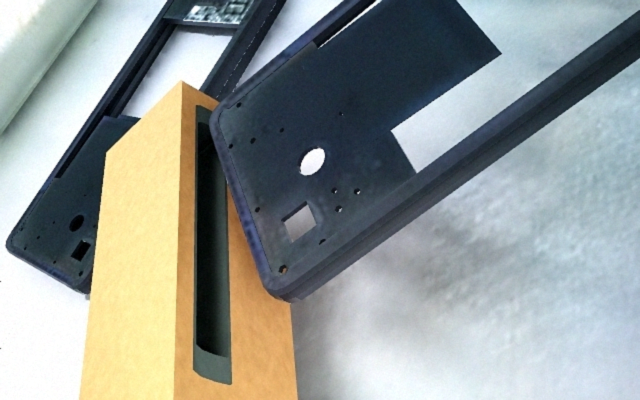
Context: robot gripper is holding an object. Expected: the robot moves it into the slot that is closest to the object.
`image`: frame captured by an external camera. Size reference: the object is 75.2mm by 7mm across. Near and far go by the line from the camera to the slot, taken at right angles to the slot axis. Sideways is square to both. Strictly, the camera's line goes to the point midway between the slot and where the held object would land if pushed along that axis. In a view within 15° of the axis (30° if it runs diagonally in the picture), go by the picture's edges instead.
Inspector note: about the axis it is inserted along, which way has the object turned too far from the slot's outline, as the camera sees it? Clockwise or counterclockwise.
counterclockwise
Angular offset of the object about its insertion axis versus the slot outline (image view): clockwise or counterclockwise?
counterclockwise
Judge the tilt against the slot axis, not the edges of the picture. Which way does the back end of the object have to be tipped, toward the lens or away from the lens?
Toward the lens
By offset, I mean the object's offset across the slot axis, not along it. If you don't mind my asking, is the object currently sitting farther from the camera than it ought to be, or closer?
farther
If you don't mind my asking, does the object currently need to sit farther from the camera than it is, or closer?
closer
